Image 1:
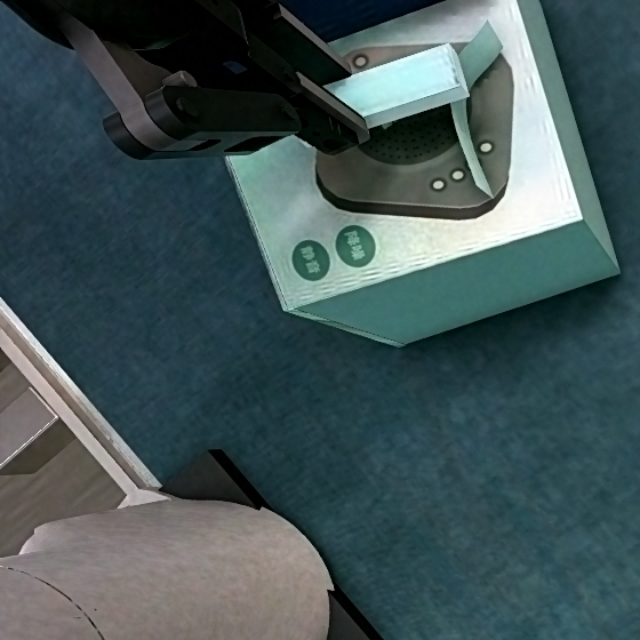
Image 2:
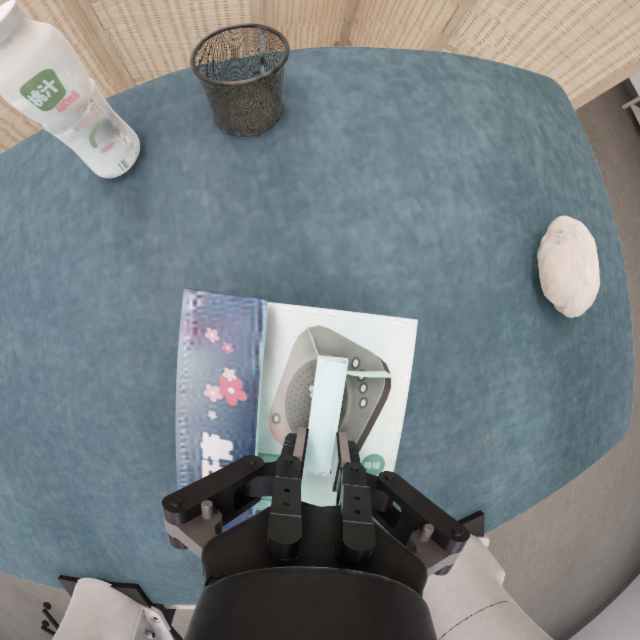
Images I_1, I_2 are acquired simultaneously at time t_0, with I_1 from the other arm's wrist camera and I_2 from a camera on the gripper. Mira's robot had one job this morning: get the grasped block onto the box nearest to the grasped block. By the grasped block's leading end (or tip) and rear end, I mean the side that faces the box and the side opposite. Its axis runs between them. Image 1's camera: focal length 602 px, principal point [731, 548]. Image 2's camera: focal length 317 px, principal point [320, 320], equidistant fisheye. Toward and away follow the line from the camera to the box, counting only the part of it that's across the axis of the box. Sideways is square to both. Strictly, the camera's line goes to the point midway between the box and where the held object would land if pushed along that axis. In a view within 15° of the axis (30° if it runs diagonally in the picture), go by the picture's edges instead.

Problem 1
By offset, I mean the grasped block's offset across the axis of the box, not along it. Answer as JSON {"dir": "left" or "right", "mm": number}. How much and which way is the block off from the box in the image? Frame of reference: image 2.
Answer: {"dir": "left", "mm": 3.1}
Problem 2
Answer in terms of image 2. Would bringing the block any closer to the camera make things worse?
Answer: Yes
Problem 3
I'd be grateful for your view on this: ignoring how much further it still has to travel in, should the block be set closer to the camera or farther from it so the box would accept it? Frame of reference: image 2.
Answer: farther
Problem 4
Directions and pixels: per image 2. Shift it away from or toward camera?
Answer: Away
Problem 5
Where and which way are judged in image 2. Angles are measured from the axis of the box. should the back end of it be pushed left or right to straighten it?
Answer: right
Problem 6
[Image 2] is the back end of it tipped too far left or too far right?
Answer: left
